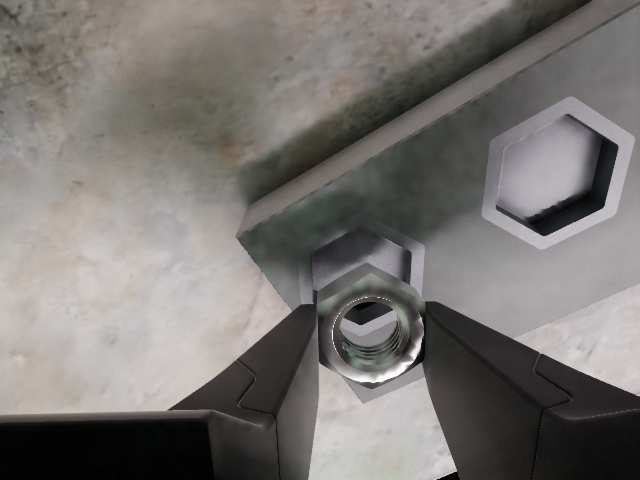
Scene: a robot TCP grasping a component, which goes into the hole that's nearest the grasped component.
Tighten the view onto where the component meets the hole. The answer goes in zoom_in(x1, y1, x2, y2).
zoom_in(230, 150, 470, 390)
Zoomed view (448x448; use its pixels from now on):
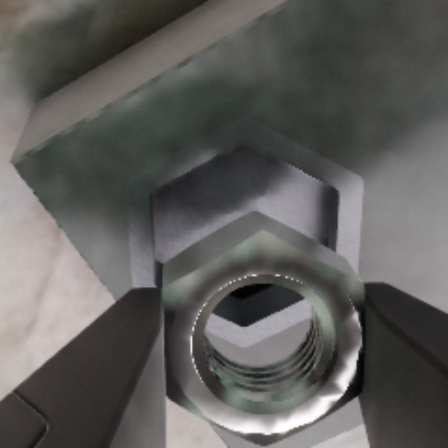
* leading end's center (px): [254, 308]
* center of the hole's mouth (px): [244, 239]
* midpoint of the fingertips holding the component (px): [243, 325]
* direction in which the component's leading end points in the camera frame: [0.00, -0.18, 0.98]
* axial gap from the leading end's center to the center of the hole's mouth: 17.5 mm
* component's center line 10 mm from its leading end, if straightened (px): [260, 356]
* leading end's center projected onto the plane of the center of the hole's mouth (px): [246, 240]
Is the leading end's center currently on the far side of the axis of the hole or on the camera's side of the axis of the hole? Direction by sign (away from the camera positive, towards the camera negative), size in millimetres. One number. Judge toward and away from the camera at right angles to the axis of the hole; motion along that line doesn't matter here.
0.2
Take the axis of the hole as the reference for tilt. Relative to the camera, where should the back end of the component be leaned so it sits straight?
Away from the camera
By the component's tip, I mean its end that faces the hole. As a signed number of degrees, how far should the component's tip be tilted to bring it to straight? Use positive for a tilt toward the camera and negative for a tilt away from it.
+15°
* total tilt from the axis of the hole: 15°
